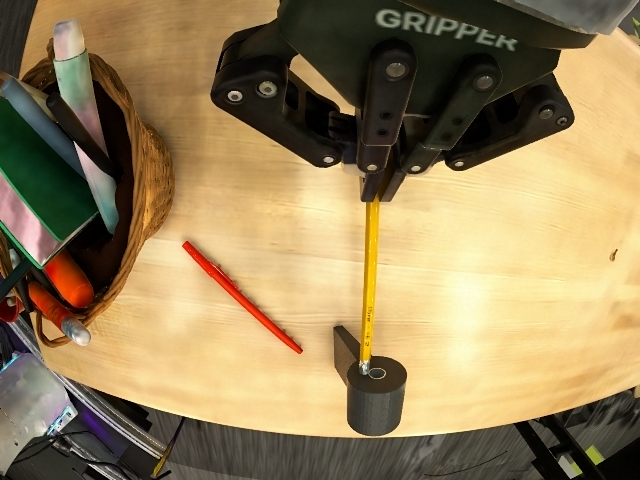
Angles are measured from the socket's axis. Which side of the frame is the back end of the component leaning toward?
Right
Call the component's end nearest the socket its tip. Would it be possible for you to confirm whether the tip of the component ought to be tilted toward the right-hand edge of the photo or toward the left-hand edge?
It ought to be tilted toward the right-hand edge.
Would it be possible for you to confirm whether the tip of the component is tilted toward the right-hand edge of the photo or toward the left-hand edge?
It is tilted toward the left-hand edge.
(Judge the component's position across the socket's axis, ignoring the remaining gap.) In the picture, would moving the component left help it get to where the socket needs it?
No
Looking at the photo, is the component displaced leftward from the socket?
Yes
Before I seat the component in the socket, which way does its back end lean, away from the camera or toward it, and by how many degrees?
Toward the camera, by 4 degrees.
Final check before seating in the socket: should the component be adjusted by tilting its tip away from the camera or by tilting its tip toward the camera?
It should be adjusted by tilting its tip 4° toward the camera.
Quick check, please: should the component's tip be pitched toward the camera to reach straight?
Yes
